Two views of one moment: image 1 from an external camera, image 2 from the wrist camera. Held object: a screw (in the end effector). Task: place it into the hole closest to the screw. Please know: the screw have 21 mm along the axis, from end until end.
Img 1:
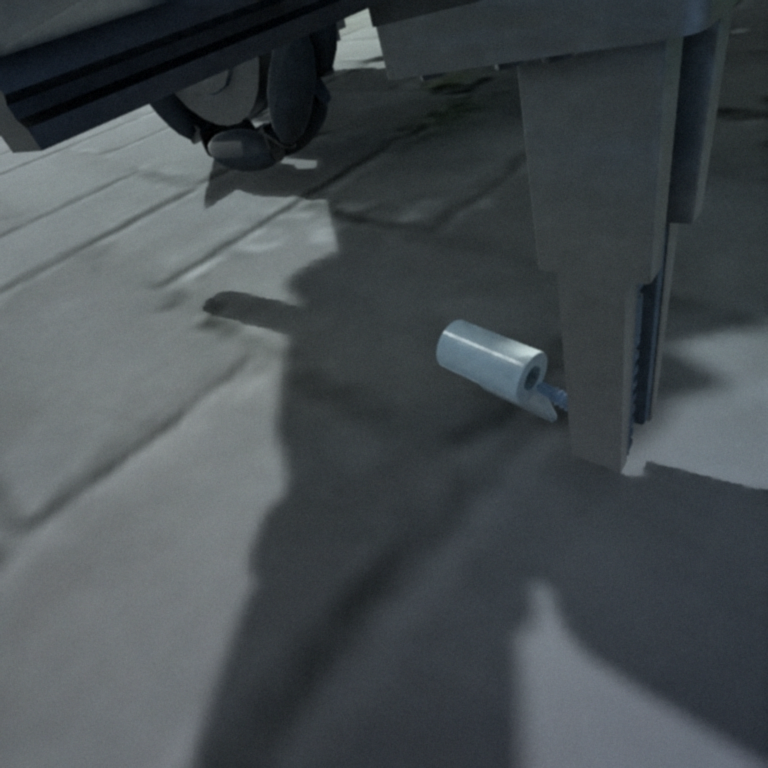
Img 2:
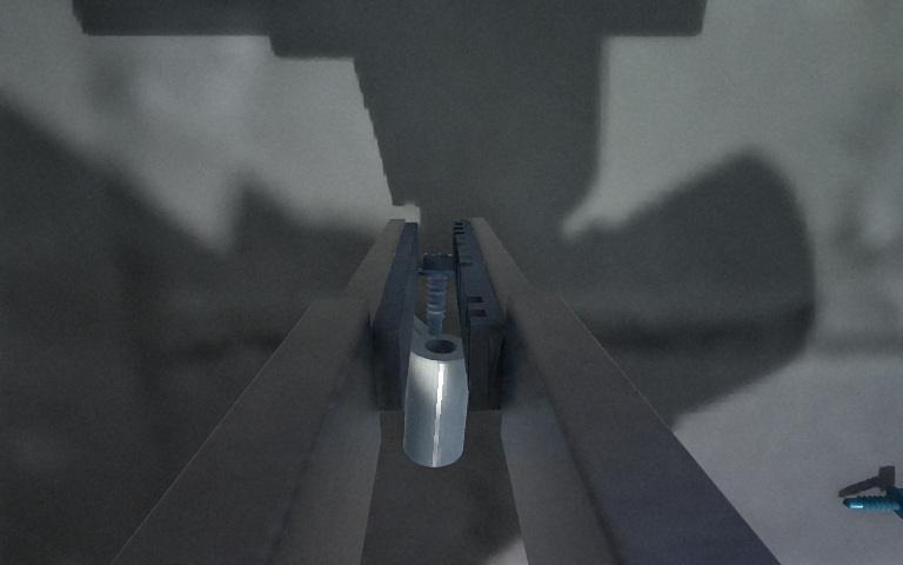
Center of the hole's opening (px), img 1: (532, 378)
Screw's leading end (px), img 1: (535, 384)
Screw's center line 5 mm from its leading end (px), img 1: (551, 393)
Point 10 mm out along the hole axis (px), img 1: (565, 392)
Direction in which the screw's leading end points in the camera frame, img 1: [-0.73, -0.48, 0.49]
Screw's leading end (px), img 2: (434, 339)
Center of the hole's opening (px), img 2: (440, 346)
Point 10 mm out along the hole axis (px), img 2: (443, 306)
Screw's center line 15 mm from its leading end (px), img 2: (437, 278)
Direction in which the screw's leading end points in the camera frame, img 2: [-0.06, 0.99, 0.13]
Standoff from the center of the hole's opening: 0.0 mm
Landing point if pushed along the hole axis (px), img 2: (434, 339)
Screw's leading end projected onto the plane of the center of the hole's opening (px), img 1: (535, 384)
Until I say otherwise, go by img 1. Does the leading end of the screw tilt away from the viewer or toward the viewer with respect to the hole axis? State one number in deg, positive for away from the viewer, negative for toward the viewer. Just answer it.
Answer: -7
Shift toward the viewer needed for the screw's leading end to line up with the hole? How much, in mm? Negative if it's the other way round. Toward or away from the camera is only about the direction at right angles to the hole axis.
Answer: +3.9
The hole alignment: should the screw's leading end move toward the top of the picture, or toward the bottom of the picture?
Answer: Up
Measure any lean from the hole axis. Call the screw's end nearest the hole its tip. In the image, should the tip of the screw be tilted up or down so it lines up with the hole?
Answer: down
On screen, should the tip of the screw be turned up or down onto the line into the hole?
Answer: down
